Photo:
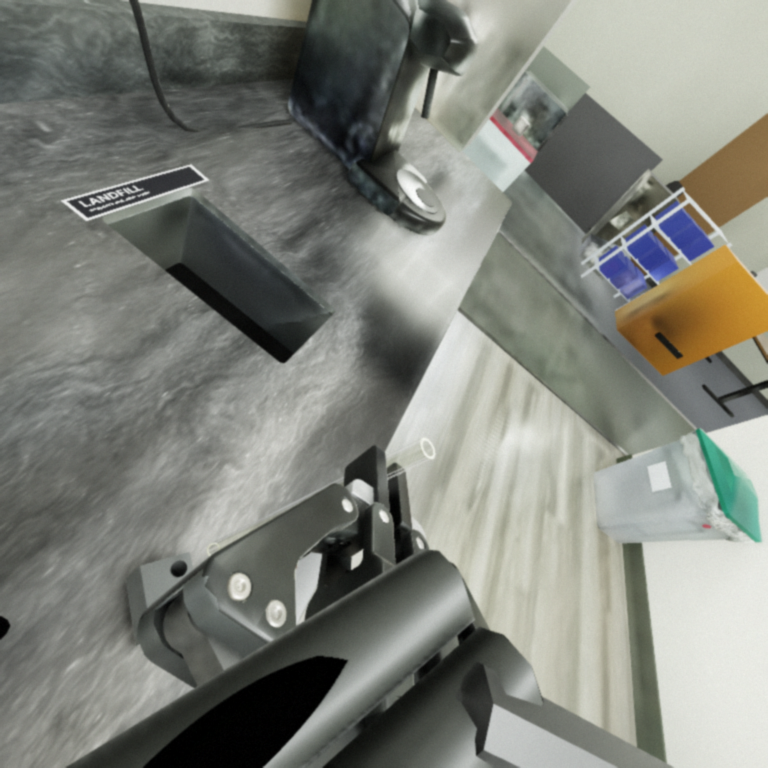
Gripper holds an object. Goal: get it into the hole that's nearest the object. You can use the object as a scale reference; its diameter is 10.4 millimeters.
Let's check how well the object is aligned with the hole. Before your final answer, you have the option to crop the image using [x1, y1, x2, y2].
[130, 510, 230, 610]
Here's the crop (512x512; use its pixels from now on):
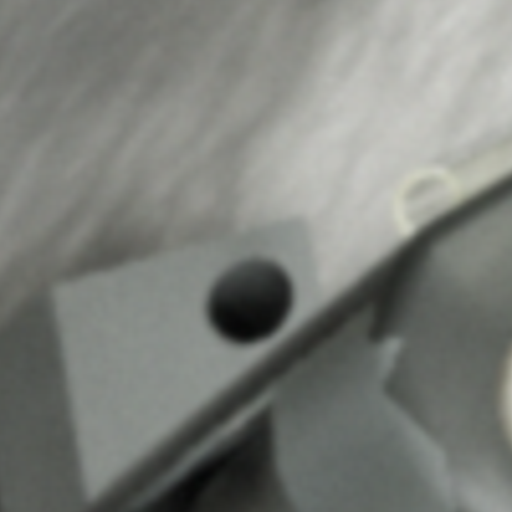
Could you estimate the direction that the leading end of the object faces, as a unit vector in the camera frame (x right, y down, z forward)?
[-0.71, 0.46, 0.53]
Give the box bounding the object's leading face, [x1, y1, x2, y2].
[391, 166, 462, 243]
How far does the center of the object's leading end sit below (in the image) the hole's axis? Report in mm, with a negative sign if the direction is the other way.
-4
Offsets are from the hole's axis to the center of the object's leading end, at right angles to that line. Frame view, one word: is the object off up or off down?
up
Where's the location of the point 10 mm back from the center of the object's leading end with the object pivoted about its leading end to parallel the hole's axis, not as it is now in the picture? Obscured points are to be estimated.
[460, 176]
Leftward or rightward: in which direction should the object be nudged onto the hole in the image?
Leftward
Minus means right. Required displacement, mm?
9 mm
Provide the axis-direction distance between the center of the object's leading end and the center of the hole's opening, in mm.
35
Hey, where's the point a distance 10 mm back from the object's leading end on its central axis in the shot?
[459, 189]
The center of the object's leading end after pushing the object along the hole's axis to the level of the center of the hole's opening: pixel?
[320, 296]
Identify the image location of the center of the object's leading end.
[427, 204]
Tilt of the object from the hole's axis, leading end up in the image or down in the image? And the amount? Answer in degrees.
9 deg up
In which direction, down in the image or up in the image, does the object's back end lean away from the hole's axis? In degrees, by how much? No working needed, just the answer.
9 deg down
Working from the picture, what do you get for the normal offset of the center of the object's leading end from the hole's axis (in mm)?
10
